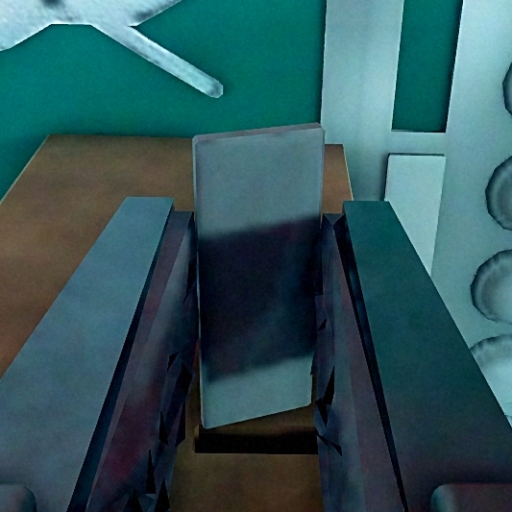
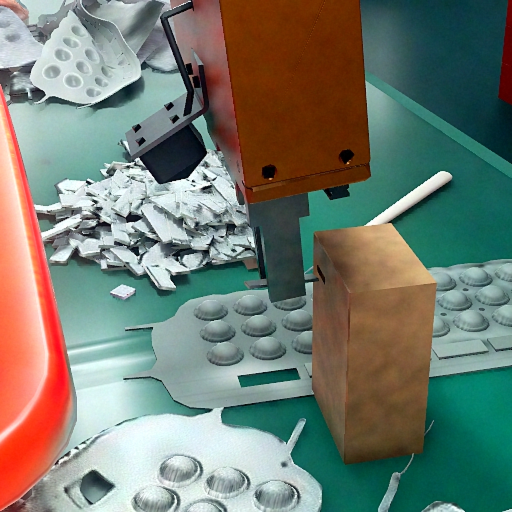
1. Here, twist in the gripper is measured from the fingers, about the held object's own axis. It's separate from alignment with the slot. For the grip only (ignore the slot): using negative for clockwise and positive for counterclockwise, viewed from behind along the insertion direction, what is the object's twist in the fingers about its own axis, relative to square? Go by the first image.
17.1°
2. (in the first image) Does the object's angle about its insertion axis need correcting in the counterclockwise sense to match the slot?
No.
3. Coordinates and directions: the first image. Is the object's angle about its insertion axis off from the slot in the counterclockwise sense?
Yes.
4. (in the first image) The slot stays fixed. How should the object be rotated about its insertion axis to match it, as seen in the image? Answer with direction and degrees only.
clockwise 17.4 degrees
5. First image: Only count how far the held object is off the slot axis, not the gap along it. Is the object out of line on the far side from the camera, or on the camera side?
On the far side from the camera, 1.0 mm.
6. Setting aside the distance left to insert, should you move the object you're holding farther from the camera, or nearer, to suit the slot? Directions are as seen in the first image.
Nearer
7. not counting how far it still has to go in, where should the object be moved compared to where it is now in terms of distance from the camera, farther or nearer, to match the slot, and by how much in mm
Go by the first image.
nearer, 1.0 mm
